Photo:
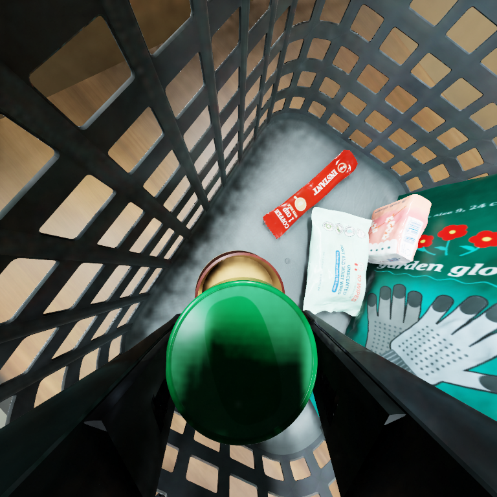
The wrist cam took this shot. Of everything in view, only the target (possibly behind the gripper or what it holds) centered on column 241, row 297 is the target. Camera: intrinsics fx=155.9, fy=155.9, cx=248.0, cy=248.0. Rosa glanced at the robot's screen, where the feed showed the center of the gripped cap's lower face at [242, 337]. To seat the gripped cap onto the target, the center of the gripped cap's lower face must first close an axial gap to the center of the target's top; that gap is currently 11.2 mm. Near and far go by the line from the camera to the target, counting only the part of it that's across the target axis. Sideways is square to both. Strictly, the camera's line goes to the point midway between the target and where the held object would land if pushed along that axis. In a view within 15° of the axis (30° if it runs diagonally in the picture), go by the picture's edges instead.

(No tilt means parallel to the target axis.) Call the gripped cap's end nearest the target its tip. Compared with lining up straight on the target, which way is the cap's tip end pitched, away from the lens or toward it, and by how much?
Away from the lens, 3°

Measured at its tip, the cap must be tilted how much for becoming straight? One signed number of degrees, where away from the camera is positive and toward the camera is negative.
-3°

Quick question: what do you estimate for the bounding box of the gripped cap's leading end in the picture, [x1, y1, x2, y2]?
[182, 277, 301, 404]

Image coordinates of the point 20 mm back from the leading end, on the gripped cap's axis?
[242, 357]

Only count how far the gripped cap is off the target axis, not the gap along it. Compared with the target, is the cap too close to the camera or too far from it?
Too far

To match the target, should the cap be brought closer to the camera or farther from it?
Closer

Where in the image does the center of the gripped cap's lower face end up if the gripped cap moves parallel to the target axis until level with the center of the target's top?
[240, 329]

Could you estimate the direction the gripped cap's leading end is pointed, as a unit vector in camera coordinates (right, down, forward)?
[-0.03, 0.13, 0.99]

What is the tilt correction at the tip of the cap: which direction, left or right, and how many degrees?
Left, 6°

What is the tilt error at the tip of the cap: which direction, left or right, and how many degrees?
Right, 6°
